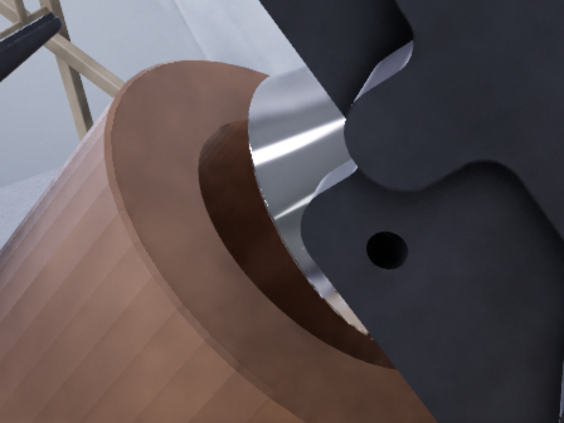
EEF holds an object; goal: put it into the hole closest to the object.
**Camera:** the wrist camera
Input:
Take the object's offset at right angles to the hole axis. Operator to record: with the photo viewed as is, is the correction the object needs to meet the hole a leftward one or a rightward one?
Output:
Rightward
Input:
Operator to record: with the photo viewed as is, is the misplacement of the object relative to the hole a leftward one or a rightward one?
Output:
Leftward
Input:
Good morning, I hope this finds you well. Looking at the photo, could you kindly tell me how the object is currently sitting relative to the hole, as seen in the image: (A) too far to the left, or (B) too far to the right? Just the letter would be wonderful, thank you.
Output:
A
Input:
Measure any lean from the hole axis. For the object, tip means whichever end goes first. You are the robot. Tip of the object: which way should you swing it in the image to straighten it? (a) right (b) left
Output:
a
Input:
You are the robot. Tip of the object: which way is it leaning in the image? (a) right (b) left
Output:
b
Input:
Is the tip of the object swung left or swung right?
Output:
It's swung left.
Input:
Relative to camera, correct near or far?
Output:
Far
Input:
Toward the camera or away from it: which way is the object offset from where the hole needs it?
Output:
Toward
